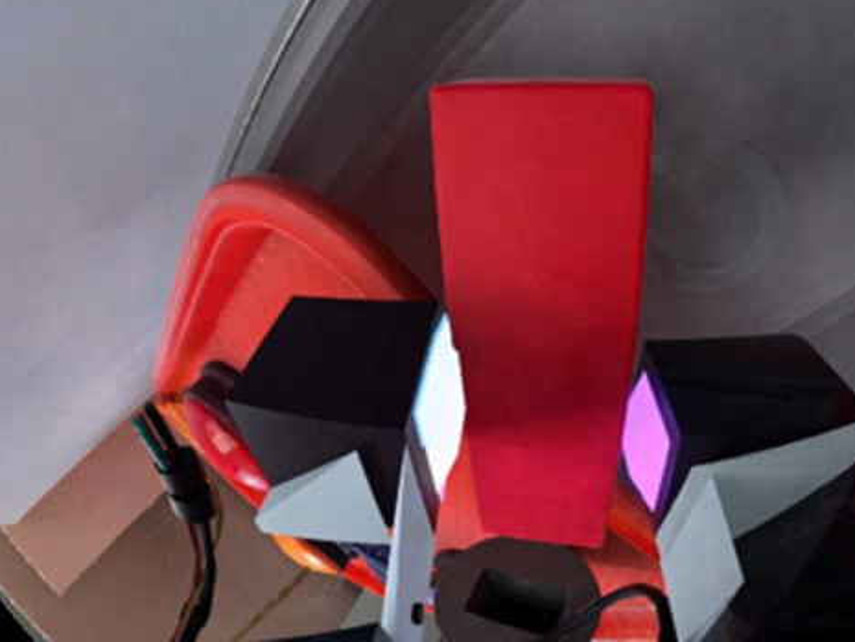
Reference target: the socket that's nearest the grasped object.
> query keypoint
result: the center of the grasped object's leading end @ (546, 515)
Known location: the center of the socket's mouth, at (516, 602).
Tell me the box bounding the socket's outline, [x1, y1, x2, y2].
[462, 566, 569, 638]

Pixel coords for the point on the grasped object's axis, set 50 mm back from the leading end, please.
(547, 322)

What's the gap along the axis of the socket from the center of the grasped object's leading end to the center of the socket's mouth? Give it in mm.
57 mm

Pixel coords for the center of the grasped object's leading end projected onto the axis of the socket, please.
(508, 532)

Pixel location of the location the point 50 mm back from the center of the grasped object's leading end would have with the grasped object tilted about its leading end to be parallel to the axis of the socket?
(551, 347)

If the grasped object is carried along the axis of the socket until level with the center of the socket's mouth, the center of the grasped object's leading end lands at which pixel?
(542, 590)

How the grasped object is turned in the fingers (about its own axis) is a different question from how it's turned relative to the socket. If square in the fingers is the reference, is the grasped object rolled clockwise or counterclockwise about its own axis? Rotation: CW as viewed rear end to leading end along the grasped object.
Clockwise

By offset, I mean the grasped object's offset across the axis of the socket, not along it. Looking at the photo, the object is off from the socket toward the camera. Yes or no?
No

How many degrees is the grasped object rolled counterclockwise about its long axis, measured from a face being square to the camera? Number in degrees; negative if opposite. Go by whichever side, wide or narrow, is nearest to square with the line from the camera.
-9

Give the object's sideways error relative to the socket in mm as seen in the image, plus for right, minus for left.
+8 mm

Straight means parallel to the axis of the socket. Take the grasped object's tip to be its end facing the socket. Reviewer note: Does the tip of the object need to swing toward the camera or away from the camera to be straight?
The tip needs to swing 6° away from the camera.

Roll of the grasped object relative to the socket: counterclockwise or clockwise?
Counterclockwise
